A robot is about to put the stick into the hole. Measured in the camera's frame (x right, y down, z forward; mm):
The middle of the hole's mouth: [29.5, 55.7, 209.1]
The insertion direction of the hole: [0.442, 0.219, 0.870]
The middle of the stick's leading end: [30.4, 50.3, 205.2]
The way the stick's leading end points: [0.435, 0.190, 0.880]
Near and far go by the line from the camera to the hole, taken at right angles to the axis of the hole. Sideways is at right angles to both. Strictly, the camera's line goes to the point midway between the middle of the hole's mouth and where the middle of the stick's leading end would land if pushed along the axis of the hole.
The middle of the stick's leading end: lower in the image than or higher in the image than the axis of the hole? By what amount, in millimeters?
higher, 4 mm

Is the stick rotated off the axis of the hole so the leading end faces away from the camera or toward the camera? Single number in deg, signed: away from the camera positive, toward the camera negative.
0

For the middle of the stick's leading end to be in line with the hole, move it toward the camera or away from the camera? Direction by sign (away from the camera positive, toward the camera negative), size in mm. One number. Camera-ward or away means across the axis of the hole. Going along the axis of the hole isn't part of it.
3

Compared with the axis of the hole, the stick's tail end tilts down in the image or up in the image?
down
